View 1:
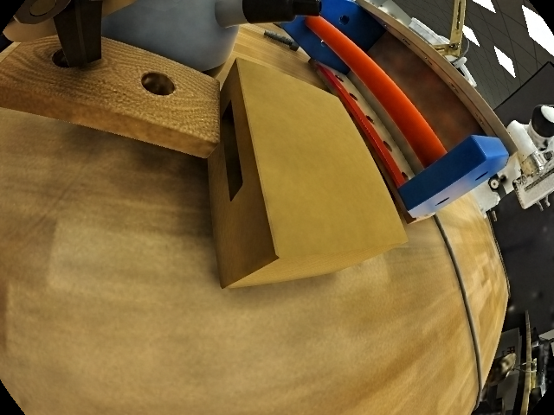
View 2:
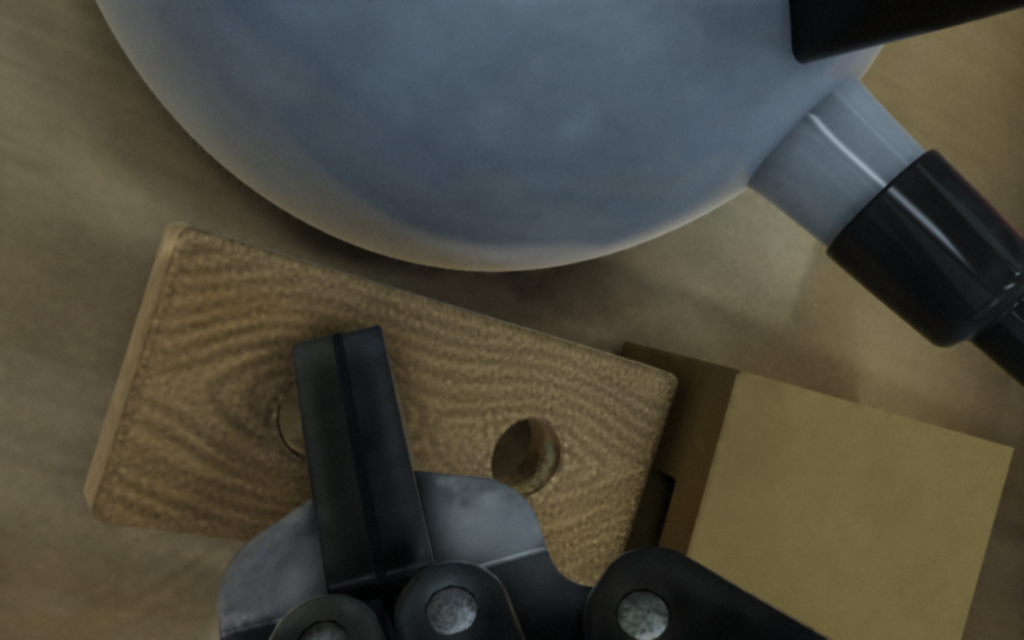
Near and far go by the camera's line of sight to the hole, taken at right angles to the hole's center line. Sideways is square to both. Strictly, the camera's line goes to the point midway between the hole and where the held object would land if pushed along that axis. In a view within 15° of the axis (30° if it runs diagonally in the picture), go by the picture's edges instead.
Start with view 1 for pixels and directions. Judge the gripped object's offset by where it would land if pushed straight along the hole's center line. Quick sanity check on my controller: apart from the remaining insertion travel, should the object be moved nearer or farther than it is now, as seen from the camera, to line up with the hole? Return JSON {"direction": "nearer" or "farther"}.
{"direction": "nearer"}
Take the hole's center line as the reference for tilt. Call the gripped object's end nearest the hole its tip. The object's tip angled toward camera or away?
away
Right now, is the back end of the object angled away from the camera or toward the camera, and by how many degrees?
Toward the camera, 7 degrees
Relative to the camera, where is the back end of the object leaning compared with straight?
Toward the camera
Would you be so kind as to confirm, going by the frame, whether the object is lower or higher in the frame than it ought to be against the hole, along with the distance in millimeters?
Higher, 10 mm
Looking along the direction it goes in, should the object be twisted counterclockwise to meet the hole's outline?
Yes.
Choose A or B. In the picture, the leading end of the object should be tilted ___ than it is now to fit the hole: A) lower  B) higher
B
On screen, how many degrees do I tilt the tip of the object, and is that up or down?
10°, up
